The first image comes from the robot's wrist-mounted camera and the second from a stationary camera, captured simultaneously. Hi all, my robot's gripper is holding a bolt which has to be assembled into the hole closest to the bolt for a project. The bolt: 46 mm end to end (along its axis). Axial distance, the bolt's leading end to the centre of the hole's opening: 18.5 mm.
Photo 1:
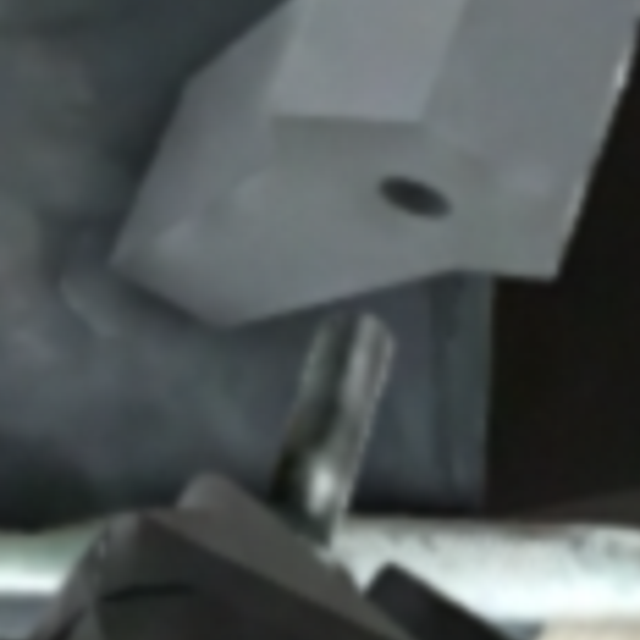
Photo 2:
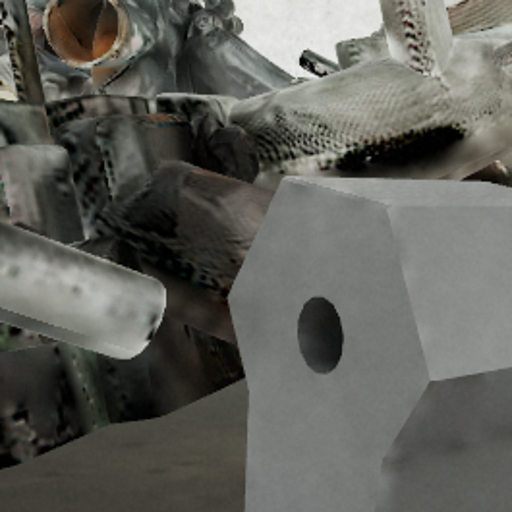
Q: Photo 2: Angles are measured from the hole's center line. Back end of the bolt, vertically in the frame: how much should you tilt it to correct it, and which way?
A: 25°, down

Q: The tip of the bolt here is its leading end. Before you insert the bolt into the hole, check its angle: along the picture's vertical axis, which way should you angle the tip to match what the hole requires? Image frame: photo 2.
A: Up

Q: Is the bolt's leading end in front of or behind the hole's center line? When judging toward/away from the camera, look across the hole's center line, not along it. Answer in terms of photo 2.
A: Behind

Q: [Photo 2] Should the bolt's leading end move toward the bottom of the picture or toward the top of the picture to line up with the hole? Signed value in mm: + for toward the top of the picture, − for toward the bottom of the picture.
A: -3

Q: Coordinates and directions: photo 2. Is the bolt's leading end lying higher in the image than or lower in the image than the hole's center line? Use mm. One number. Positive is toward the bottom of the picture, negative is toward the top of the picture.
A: -3
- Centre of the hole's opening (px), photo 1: (414, 198)
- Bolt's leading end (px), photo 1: (356, 336)
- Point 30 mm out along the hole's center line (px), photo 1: (318, 444)
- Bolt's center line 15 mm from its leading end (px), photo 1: (324, 441)
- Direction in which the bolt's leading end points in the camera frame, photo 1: [0.26, -0.75, 0.60]
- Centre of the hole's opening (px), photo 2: (320, 335)
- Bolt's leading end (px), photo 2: (144, 321)
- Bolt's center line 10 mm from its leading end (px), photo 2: (37, 283)
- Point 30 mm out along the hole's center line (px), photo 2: (18, 371)
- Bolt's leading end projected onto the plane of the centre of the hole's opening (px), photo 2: (312, 305)
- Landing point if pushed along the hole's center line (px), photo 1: (415, 185)

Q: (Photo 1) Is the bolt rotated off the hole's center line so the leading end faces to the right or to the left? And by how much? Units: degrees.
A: Left, 3 deg
